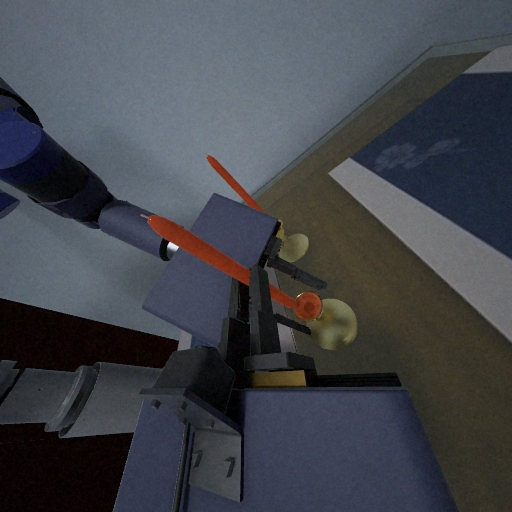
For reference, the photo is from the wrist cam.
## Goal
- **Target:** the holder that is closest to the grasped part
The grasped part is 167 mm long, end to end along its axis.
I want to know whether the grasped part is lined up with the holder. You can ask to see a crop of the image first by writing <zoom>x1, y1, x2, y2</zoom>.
<zoom>250, 260, 350, 360</zoom>
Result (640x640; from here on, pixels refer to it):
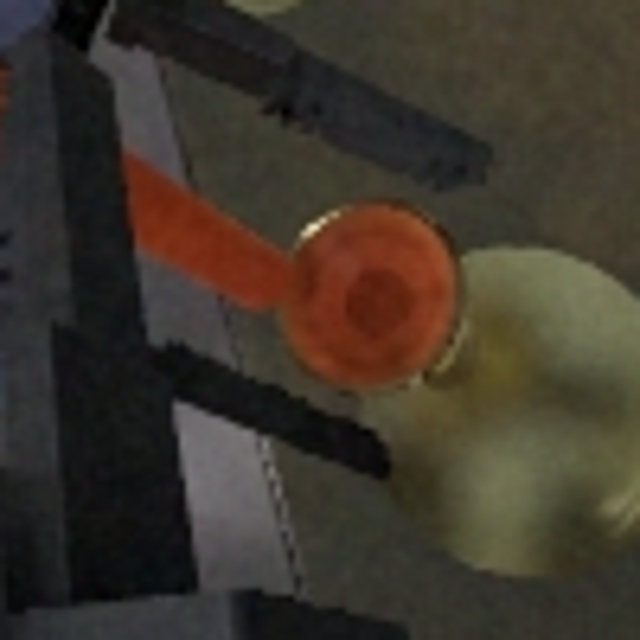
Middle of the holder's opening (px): (364, 292)
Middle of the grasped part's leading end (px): (263, 278)
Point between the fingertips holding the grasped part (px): (0, 83)
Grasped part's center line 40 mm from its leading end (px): (153, 212)
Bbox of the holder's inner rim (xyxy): [285, 208, 450, 382]
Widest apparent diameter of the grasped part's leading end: 66 px
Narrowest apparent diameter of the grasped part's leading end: 60 px
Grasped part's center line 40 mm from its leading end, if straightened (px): (133, 192)
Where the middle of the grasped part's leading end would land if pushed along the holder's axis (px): (288, 295)
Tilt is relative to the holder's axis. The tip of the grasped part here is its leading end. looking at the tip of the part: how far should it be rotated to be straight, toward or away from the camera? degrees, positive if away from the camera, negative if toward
-8°
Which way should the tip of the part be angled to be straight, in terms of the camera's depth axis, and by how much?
Toward the camera, 8°
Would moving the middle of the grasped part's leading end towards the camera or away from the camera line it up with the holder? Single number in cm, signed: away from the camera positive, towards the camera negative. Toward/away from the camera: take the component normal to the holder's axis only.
-1.2
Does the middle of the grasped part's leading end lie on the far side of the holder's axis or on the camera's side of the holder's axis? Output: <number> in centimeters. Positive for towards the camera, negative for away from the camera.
-1.2
